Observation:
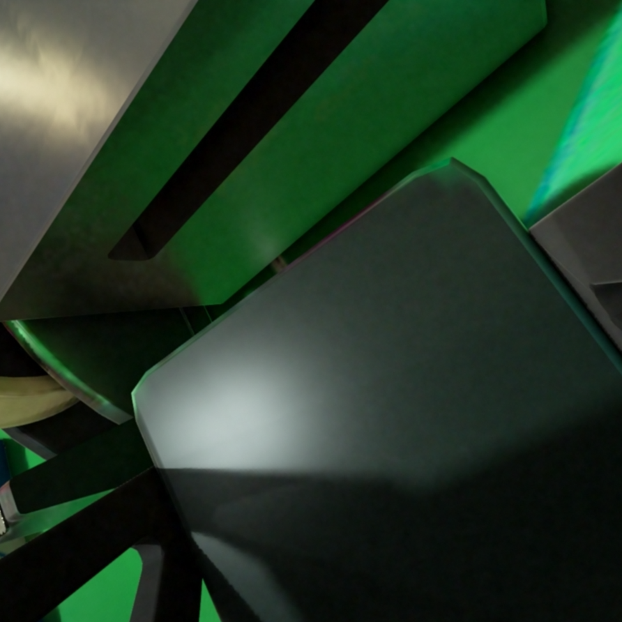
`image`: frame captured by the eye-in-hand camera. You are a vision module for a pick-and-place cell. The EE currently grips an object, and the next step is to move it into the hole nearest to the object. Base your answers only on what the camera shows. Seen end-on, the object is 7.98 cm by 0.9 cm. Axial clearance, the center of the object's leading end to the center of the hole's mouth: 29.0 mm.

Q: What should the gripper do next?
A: Tilt the object's back end 3° away from the viewer, pivoting on its leading end. Turn it 12° anticlockwise, as seen from its back end. Move the object 7.8 mm to the right and 3.1 mm toward the viewer. Then push it straight in.
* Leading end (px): [270, 285]
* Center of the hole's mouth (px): [234, 137]
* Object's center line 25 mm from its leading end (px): [334, 401]
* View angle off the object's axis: 69°
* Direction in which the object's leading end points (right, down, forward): [-0.47, -0.85, 0.25]
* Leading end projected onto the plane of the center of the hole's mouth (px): [205, 165]
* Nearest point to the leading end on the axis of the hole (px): [304, 260]
